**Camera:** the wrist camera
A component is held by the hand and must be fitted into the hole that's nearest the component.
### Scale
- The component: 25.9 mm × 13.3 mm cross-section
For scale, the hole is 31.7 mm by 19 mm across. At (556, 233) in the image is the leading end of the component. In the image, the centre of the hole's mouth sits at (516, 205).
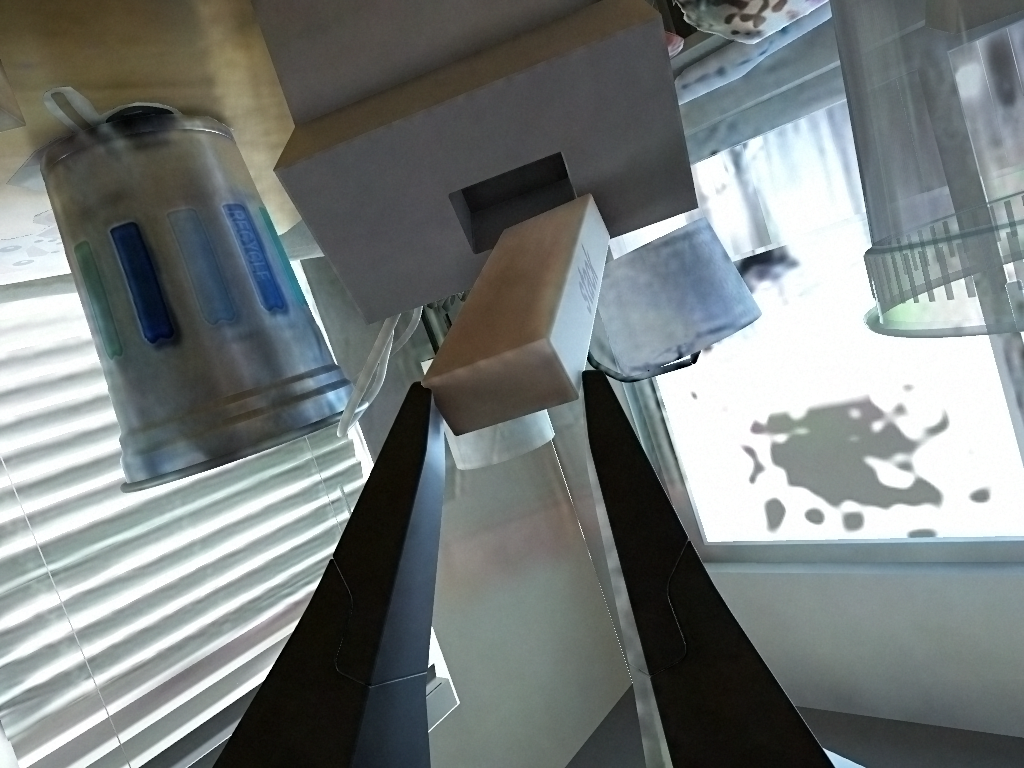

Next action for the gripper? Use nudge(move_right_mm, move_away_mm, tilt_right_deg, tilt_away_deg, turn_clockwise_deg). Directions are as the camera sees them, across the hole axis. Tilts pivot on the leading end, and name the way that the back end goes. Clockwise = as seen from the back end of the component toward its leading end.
nudge(-8.5, -8.7, 14, 9, 8)

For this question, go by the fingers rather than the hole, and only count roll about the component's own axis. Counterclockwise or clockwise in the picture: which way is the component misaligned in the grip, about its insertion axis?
counterclockwise

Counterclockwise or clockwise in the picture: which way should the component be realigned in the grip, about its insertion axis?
clockwise

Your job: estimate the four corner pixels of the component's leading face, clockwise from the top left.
(502, 229), (590, 191), (611, 237), (524, 271)

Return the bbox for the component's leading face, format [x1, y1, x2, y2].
[502, 191, 611, 271]

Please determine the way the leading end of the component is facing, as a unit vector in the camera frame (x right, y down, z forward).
[0.19, -0.55, 0.82]

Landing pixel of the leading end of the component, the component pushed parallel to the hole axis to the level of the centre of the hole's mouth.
(554, 226)
